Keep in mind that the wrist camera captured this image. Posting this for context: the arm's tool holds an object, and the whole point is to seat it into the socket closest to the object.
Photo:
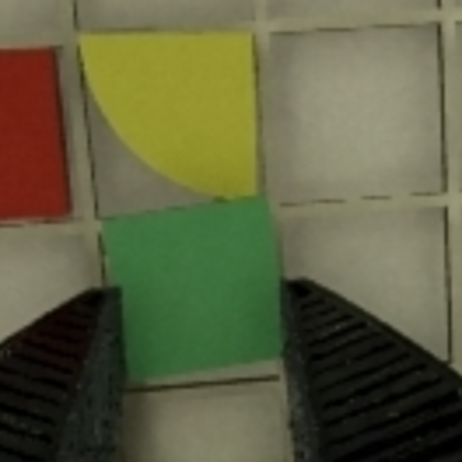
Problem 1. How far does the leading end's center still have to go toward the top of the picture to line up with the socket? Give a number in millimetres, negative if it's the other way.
-4

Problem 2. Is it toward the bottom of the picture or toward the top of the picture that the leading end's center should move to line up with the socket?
down

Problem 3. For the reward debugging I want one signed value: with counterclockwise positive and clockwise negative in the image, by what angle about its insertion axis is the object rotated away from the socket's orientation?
5°

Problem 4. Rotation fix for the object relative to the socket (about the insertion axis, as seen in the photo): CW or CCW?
CW

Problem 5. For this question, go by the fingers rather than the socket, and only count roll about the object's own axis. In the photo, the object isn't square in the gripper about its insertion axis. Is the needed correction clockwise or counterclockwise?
Clockwise

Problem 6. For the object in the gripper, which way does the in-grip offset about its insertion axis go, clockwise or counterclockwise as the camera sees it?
counterclockwise
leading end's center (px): [199, 284]
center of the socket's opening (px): [190, 308]
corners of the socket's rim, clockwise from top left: [96, 231], [269, 218], [280, 381], [114, 395]
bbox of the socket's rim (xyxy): [96, 218, 280, 395]
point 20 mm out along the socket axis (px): [184, 337]
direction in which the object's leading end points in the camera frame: [-0.06, -0.16, 0.99]

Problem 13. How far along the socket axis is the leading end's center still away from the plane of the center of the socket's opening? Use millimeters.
Can't tell exactly from nearly end-on: roughly 0 to 11 mm. A side view would settle it.
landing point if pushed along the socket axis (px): [200, 282]
